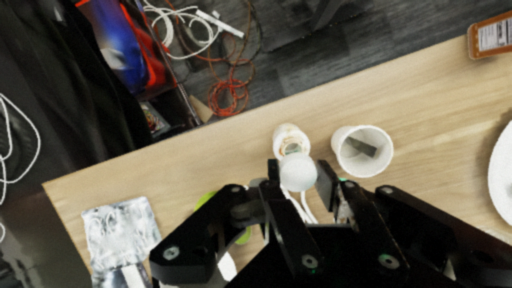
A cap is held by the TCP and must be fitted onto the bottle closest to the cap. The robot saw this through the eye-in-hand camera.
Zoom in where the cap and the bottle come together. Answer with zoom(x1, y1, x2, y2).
zoom(230, 100, 330, 200)
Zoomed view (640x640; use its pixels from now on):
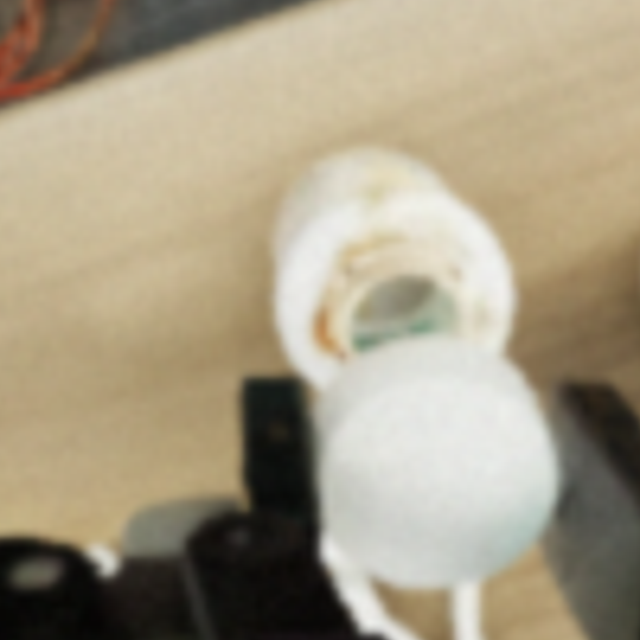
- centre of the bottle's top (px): [406, 332]
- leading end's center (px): [422, 440]
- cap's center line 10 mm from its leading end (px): [435, 483]
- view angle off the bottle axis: 14 degrees
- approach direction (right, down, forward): [0.07, -0.20, 0.98]
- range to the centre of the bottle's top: 24.2 cm
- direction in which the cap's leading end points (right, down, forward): [0.02, -0.38, 0.93]
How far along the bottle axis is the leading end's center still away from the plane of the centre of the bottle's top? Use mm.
Unclear from nearly end-on: probably 56 to 81 mm. A look from the side would help.
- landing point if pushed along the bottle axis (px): [378, 307]
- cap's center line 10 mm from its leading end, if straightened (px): [431, 468]
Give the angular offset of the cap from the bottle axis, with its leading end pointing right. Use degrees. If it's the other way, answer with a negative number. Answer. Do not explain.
-3
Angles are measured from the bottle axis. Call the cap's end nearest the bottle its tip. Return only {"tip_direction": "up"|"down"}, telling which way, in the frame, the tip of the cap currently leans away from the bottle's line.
{"tip_direction": "up"}
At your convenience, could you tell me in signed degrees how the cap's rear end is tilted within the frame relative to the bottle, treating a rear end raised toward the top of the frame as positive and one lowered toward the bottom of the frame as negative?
-11°
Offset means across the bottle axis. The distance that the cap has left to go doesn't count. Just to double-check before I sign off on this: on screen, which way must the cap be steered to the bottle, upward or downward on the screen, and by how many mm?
Downward, 4.0 mm
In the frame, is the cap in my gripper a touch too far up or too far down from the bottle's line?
up
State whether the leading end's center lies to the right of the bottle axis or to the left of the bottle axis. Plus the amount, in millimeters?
left, 4.7 mm
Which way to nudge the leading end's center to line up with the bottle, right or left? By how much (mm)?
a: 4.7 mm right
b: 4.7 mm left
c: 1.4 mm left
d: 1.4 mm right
a
